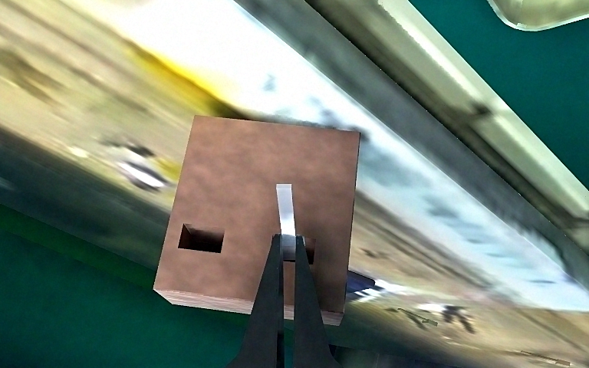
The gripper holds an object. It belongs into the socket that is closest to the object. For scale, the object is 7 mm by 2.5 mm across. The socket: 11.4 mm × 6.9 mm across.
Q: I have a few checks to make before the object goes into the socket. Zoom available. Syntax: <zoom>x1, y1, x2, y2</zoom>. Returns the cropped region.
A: <zoom>190, 160, 360, 330</zoom>
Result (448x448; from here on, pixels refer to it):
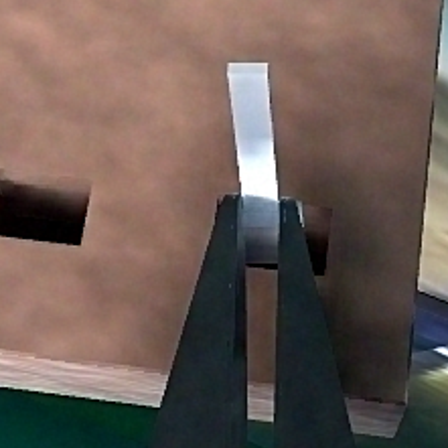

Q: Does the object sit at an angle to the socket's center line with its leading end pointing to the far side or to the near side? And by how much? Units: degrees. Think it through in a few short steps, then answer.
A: Leading end at (265, 251)
20 mm back along its center line: (253, 133)
If it were straight, that would be at (258, 182)
The difference has a component of 50.8 px to the far side
At about 11.95 px/mm, that's 50.8 / 11.95 = 4.3 mm
Its rear end leans asin(4.3 / 20) = 12° that way, so its leading end points to the near side
Answer: near side, 12 deg

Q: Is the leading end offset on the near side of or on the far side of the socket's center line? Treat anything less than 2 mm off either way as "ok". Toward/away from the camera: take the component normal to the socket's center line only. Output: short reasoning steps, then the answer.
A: Leading end at (265, 251), socket at (270, 234)
Gap along the axis ≈ 7.4 mm
Pushed straight in, it lands at (267, 272)
Its miss has a component of 36.9 px to the near side
Scale that way ≈ 10.01 px/mm
Offset = 36.9 / 10.01 = 3.7 mm
Answer: near side

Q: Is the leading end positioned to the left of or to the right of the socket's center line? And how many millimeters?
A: left, 0.7 mm

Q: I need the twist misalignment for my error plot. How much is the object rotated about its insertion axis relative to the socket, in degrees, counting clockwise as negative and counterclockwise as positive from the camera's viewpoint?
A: 6°
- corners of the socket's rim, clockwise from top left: (218, 194), (332, 208), (324, 276), (208, 261)
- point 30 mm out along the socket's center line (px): (261, 126)
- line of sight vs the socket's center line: 16 deg
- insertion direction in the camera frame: [0.02, 0.40, 0.92]
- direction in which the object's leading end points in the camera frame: [0.04, 0.58, 0.81]
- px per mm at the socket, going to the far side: 9.9
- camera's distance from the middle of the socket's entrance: 13.5 cm
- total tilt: 12 deg
